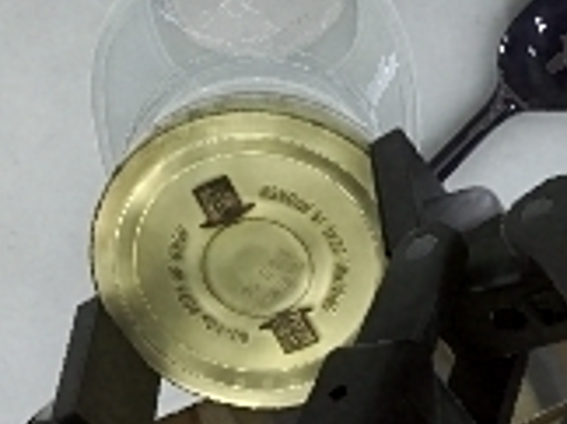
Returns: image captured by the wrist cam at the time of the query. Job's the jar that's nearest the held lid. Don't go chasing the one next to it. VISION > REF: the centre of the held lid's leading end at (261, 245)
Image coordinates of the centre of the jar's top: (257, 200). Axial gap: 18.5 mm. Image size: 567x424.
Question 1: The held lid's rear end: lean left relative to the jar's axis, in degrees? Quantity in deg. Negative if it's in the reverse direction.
+7

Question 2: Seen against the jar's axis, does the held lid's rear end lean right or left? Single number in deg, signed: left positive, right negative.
+7

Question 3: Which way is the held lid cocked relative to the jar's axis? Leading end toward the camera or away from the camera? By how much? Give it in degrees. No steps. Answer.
away, 6°

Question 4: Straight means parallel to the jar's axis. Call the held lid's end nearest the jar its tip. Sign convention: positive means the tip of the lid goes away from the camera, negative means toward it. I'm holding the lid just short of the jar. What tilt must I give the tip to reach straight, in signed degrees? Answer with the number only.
-6

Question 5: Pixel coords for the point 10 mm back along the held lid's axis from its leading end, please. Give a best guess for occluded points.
(255, 268)

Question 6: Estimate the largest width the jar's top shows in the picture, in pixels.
272 px

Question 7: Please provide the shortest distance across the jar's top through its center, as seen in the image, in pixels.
238 px

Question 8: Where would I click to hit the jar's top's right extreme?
(395, 197)

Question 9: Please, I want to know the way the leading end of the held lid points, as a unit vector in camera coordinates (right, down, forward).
[0.15, -0.22, 0.96]

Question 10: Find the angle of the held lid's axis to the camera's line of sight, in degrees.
27°

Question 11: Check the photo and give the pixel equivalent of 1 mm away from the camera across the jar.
4.0

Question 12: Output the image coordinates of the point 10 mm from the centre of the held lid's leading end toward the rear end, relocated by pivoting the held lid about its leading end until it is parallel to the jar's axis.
(261, 273)

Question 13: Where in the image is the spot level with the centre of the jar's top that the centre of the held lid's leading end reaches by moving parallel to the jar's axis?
(260, 201)
